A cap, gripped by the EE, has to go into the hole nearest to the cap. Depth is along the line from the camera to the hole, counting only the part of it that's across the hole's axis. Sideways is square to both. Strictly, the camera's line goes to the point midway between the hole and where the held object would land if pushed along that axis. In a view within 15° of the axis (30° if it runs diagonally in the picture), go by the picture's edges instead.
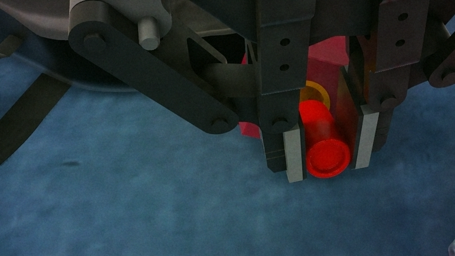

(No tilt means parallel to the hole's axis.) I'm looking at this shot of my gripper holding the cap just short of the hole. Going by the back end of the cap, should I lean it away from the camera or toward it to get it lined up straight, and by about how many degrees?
Away from the camera, 2.3°
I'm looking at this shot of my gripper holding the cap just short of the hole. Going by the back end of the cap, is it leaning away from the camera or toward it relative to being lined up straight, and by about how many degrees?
Toward the camera, 2.3°
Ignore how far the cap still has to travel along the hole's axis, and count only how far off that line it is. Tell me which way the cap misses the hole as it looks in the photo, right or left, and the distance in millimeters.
Right, 2 millimeters
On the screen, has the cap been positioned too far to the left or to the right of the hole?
It has been positioned too far to the right.
